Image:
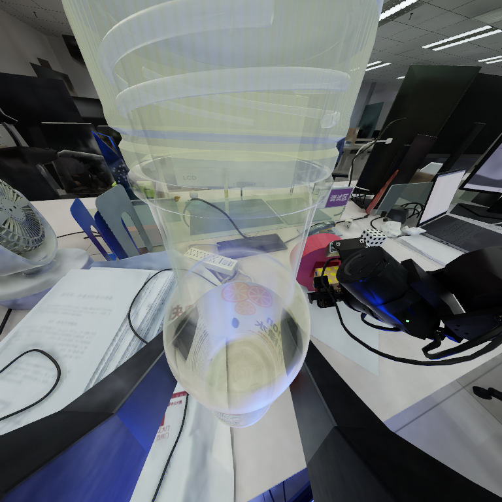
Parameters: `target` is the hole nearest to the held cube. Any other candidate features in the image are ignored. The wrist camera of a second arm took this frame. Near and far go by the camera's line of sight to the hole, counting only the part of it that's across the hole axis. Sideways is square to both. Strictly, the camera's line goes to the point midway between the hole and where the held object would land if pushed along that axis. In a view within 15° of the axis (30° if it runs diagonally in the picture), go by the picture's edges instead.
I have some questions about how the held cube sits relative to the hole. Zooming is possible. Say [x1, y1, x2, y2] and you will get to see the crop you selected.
[280, 220, 380, 320]
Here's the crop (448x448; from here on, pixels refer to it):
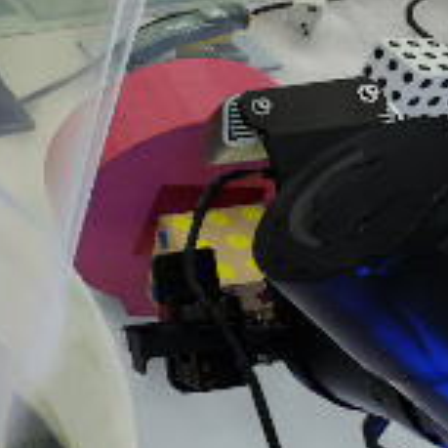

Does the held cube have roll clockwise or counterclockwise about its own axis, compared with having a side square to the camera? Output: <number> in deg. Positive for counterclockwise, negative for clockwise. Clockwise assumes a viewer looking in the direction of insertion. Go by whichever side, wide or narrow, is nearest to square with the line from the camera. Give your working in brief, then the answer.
Across its leading end, its midline runs from (151,256) to (250,243)
Square to the camera, that would run from (157,277) to (246,220)
So it's rolled about 36° clockwise
So: -36

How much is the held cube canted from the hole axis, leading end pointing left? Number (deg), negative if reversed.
10

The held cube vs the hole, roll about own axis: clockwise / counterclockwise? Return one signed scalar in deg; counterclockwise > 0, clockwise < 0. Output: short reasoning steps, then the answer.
Across its leading end, its midline runs from (151,256) to (250,243)
Matched to the hole, that would run from (152,251) to (248,247)
So it's rolled about 7° counterclockwise
So: 7
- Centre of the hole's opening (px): (196,223)
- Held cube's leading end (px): (200,249)
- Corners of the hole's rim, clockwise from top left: (161,184), (268,187), (228,258), (131,255)
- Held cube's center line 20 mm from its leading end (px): (219,272)
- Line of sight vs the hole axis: 52°
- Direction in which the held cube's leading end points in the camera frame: [-0.09, -0.49, 0.87]
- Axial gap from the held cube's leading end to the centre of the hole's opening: 10.0 mm
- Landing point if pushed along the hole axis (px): (194,236)
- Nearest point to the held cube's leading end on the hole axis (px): (202,236)
